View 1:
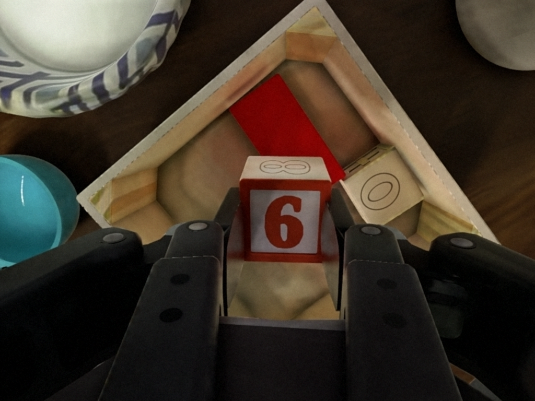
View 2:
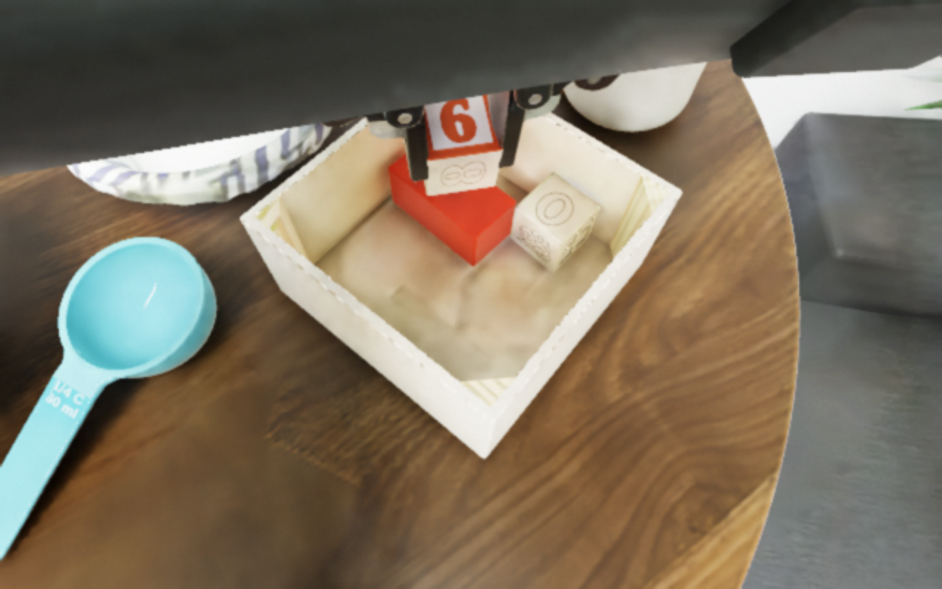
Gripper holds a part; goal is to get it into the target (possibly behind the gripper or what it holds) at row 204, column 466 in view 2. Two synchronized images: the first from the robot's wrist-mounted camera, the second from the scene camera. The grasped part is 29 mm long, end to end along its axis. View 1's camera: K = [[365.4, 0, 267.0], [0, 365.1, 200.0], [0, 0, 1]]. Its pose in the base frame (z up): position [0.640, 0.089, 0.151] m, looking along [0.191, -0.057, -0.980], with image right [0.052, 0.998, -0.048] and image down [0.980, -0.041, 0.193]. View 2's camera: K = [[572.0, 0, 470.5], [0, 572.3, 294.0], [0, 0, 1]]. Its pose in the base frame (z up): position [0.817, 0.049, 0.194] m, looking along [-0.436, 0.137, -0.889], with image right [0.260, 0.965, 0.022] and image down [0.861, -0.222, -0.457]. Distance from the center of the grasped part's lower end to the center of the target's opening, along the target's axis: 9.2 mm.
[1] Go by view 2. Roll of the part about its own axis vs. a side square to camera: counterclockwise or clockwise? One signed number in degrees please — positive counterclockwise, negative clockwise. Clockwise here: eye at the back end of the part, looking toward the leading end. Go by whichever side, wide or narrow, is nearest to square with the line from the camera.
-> 14
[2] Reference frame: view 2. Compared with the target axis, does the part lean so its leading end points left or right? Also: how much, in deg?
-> left, 2°
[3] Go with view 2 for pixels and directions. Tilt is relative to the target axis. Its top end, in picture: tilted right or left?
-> right
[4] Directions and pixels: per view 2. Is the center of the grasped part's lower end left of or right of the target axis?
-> left
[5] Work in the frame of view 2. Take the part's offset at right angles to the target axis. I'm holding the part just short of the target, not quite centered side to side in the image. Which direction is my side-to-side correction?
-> Rightward.
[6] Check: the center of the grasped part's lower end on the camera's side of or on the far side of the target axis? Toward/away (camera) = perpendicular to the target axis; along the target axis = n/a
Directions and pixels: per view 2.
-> far side
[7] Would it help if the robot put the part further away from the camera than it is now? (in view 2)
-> No
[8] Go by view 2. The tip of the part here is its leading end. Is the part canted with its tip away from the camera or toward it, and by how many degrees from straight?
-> Tip away from the camera, 10°
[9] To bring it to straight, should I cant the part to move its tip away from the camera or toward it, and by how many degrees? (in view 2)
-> Tip toward the camera, 10°
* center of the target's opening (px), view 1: [288, 224]
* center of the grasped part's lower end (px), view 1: [284, 191]
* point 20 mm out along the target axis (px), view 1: [288, 238]
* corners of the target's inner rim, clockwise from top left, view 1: [89, 199], [315, 5], [492, 250], [266, 400]
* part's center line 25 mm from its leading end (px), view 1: [284, 217]
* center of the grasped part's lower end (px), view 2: [455, 160]
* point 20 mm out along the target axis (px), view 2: [467, 173]
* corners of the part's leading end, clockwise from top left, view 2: [415, 135], [481, 126], [495, 187], [427, 197]
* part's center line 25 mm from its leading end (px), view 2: [457, 126]
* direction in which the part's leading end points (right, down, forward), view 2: [-0.06, 0.30, 0.95]
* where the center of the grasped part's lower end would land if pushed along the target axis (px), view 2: [455, 175]
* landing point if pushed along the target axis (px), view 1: [284, 188]
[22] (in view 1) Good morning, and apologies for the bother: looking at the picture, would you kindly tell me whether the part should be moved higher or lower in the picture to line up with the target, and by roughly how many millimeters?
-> Lower, by 16 mm
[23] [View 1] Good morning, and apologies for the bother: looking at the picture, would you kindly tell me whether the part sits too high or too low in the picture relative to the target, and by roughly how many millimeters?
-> Too high, by 16 mm
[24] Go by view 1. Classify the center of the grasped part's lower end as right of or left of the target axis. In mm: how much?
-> left, 2 mm
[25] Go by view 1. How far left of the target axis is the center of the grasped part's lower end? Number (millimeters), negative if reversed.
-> 2
